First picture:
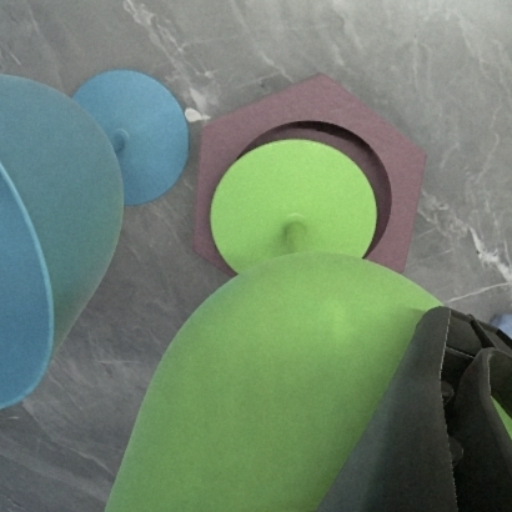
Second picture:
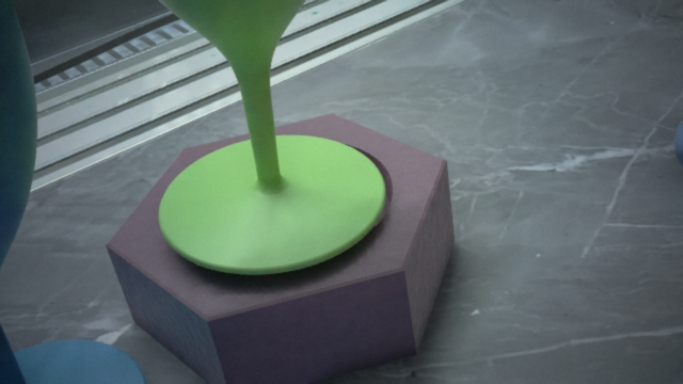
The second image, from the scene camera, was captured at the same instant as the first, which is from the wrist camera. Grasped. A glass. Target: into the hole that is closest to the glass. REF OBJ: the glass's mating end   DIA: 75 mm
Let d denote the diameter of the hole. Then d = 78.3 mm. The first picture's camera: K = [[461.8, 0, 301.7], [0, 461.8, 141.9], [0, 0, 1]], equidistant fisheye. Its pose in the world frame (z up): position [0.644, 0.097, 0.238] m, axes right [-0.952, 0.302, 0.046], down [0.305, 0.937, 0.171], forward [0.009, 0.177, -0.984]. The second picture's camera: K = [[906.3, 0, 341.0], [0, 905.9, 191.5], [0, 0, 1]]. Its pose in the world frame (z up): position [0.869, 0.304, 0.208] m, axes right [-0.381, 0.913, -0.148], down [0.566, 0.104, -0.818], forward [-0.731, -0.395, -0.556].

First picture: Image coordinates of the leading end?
[294, 220]
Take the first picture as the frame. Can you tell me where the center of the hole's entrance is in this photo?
[308, 205]
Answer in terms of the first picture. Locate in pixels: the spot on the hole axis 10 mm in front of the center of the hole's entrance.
[309, 212]
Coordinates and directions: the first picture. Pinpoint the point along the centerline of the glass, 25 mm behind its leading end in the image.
[297, 244]
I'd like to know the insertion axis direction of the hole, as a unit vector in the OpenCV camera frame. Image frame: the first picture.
[-0.05, -0.17, 0.98]
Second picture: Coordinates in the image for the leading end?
[272, 200]
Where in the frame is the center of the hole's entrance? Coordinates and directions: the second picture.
[279, 200]
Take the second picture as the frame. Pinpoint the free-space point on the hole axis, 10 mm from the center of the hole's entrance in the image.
[273, 176]
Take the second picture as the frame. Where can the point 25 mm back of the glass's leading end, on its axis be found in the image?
[262, 137]
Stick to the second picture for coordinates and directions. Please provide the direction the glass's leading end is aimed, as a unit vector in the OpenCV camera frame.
[0.08, 0.81, 0.58]
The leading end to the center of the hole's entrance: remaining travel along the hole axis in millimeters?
5.9 mm
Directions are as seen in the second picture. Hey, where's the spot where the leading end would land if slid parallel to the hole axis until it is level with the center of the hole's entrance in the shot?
[276, 215]
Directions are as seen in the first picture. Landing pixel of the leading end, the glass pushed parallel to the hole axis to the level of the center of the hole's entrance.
[293, 215]
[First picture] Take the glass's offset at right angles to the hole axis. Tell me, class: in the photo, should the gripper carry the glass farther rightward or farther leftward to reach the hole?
It should carry it farther rightward.
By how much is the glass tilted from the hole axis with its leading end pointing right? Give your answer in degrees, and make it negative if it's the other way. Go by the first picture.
-1
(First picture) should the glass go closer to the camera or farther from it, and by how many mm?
closer to the camera, 4.1 mm
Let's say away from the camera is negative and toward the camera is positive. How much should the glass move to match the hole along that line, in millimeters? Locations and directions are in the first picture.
+4.1 mm
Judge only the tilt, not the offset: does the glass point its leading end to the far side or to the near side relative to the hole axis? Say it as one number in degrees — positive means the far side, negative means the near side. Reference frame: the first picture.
-4
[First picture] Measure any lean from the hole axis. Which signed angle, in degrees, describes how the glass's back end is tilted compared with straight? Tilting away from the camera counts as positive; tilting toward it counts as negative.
+4°
